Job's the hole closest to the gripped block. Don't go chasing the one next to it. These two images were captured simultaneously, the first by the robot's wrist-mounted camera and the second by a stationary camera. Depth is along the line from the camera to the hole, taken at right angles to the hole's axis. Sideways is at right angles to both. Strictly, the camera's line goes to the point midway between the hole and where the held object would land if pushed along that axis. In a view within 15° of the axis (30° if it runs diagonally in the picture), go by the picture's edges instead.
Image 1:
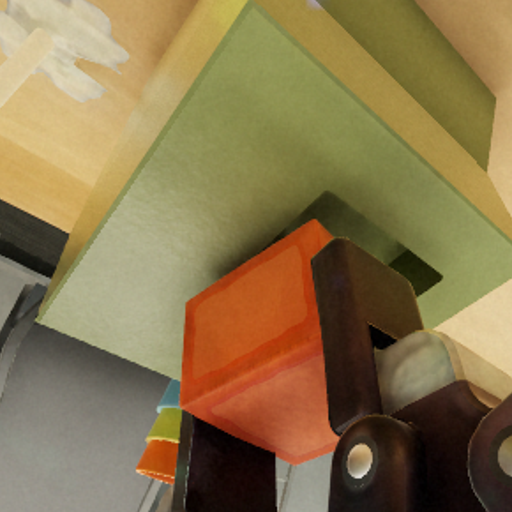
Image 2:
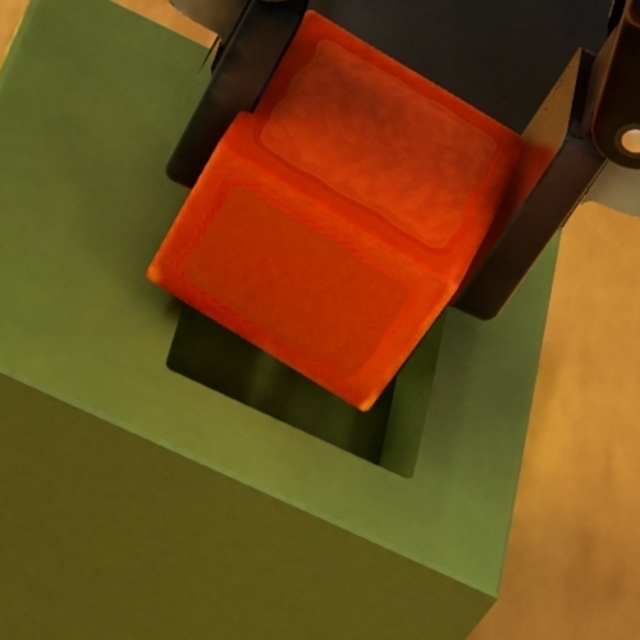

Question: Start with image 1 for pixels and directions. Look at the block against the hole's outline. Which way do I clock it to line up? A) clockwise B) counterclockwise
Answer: B

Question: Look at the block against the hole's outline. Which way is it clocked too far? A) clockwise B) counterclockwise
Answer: A

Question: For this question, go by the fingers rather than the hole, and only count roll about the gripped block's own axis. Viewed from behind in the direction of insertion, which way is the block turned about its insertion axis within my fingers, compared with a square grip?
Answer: Clockwise

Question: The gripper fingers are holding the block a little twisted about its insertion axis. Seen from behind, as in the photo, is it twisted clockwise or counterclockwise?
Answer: Clockwise

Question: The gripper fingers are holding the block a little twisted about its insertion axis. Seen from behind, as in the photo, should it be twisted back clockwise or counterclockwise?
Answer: Counterclockwise

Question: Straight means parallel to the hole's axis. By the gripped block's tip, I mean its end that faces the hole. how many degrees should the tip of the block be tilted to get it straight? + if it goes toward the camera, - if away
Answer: -3°

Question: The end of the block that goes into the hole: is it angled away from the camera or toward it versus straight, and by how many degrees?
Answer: Toward the camera, 3°

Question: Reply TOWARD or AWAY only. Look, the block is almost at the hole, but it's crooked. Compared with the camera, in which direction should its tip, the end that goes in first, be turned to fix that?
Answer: AWAY

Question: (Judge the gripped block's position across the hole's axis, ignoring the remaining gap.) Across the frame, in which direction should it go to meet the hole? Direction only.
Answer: right
